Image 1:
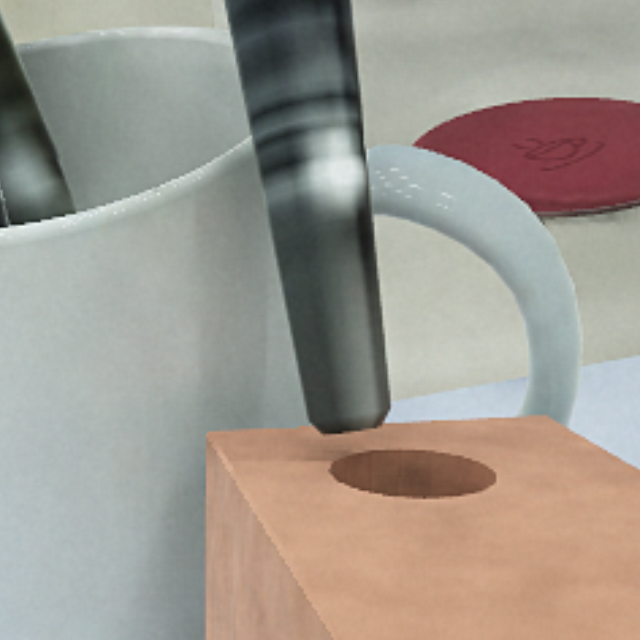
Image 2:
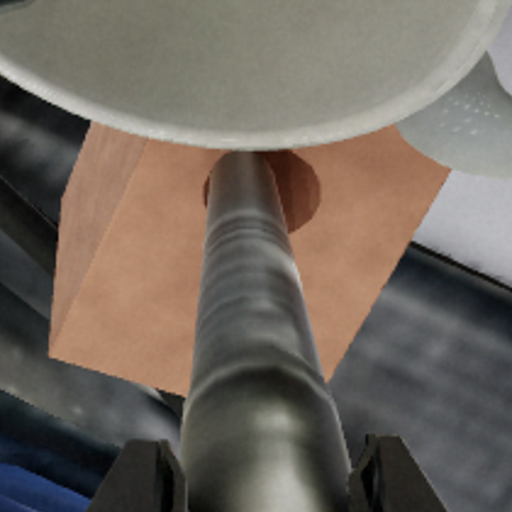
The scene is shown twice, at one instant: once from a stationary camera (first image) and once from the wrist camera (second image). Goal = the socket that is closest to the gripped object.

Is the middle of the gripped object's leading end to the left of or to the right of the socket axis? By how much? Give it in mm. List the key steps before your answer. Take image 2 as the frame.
Leading end at [241, 174], socket at [262, 193]
Gap along the axis ≈ 3.9 mm
Pushed straight in, it lands at [240, 159]
Its miss has a component of 19.0 px left
Scale that way ≈ 6.27 px/mm
Offset = 19.0 / 6.27 = 3.0 mm
Final answer: 3.0 mm left
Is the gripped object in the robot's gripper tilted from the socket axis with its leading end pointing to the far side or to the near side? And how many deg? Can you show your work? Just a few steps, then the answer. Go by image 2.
If it were straight, the gripped object would be seen about 39° from end-on
It's seen about 22° from end-on
Its back end leans 39 - 22 = 17° to the near side, so its leading end points to the far side
Final answer: 17° to the far side
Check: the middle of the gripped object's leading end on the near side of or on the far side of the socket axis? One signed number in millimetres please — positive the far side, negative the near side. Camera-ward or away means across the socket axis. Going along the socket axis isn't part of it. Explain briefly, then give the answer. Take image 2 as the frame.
Image 2: leading end at [241, 174], socket at [262, 193]
Image 1: leading end at [352, 430], socket at [411, 472]
Let g be the gap along the axis, d the offset away from image 2's camera, and s the offset to the right in image 2
s ≈ -3.0 mm
In image 2 it looks -3.1 mm out along the axis: 0.63 g + 0.77 d + 0.01 s = -3.1
In image 1 it looks 4.6 mm out along the axis: 0.95 g - 0.21 d + 0.21 s = 4.6
Solving: g = 3.9 mm, d = -7.2 mm
Final answer: -7.2
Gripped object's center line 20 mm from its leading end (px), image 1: [327, 265]
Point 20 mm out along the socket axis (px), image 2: [268, 279]
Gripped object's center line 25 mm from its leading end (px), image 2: [246, 241]
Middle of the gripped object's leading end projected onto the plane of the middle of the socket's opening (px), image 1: [350, 461]
